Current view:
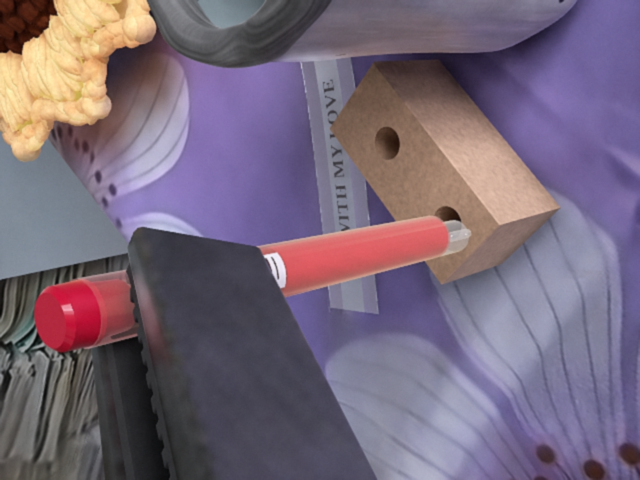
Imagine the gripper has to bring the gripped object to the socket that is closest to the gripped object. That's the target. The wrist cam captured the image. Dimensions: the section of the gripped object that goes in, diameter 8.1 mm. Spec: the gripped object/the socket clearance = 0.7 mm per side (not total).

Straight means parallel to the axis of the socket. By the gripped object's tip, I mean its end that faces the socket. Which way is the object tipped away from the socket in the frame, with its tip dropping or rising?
dropping
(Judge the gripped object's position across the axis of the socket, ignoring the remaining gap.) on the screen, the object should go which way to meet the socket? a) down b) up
b
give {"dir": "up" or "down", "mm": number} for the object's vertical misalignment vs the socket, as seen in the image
{"dir": "down", "mm": 3.9}
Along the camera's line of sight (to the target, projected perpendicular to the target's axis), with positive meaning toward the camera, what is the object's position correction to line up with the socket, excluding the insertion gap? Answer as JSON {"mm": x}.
{"mm": -8.1}
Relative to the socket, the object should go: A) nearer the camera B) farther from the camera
B
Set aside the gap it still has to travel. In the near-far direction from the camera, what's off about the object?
It's too near the camera.
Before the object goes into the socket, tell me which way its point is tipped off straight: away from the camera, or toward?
Away
